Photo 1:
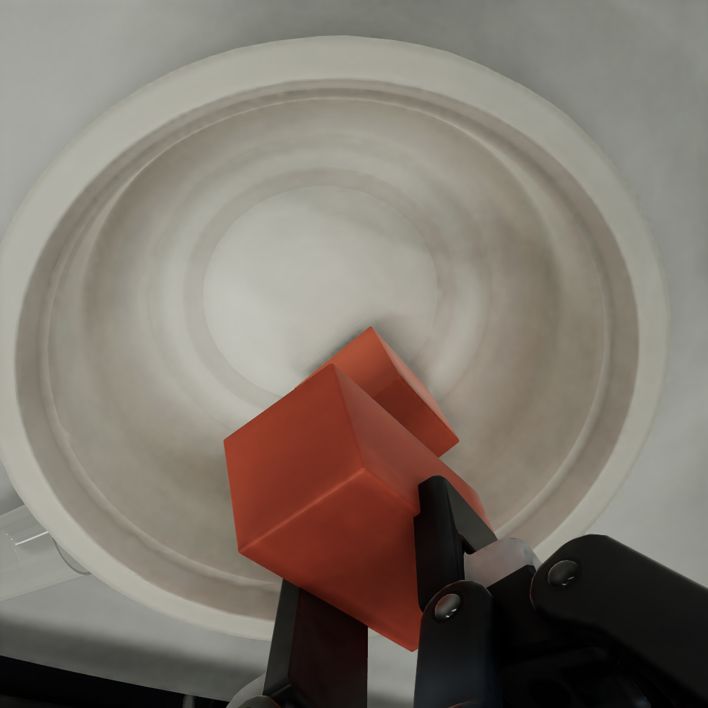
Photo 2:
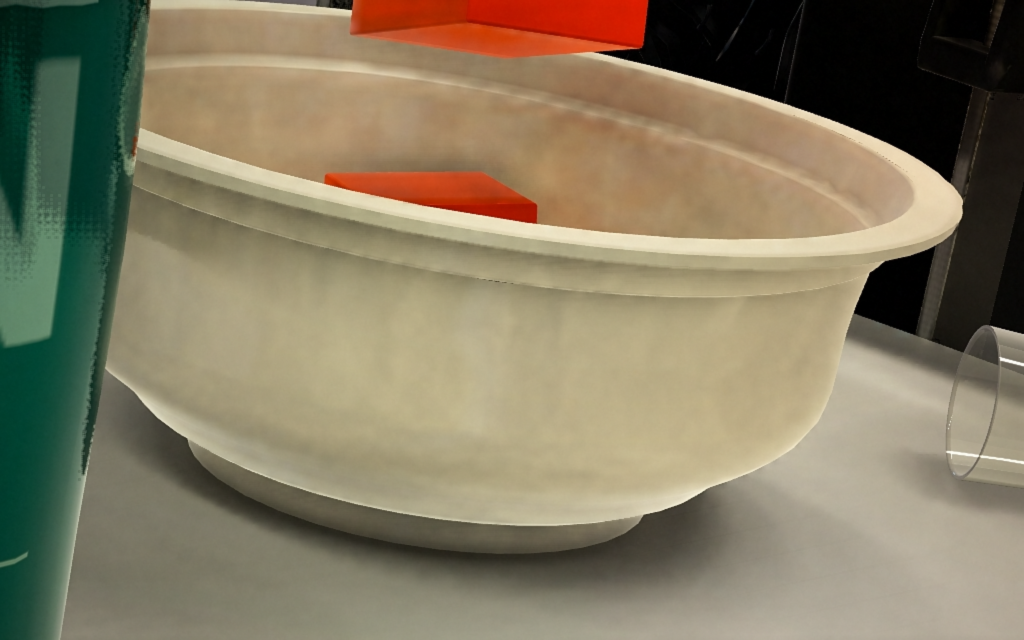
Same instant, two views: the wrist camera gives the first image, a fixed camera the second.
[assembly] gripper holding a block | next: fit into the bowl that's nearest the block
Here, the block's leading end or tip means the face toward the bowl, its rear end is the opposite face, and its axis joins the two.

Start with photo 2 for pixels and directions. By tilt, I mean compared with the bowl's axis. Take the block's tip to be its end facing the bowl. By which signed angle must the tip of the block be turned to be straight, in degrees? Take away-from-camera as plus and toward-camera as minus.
+14°

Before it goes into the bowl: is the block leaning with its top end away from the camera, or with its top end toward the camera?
away

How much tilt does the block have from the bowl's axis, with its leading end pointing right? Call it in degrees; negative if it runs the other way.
3

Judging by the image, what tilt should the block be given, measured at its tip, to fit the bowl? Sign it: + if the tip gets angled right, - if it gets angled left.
-3°

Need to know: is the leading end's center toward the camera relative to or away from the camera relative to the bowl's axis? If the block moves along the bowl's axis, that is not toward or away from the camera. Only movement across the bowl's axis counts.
away

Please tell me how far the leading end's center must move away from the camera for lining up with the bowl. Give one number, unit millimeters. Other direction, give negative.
-13.5

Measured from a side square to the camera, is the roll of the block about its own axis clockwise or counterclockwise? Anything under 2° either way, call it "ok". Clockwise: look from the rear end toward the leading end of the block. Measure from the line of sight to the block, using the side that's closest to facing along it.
counterclockwise
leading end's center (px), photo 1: [359, 467]
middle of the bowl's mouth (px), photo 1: [337, 399]
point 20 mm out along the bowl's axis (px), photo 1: [345, 448]
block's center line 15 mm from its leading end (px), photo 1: [374, 519]
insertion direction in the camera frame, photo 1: [-0.10, -0.46, 0.88]
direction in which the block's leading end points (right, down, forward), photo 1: [-0.21, -0.63, 0.74]
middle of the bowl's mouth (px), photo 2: [476, 111]
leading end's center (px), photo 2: [488, 42]
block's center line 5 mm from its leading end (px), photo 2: [492, 11]
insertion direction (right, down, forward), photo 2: [-0.16, 0.95, 0.27]
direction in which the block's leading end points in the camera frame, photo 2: [-0.12, 0.99, 0.03]
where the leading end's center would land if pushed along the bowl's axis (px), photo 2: [479, 95]
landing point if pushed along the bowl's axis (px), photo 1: [355, 444]

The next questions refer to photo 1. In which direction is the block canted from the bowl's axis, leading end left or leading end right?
left

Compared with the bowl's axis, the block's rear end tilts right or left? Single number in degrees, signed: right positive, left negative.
5

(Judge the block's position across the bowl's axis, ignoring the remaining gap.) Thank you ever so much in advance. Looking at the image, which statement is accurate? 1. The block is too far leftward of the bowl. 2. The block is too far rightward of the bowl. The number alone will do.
2

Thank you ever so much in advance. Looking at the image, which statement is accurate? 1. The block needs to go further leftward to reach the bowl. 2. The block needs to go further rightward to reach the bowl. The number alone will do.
1
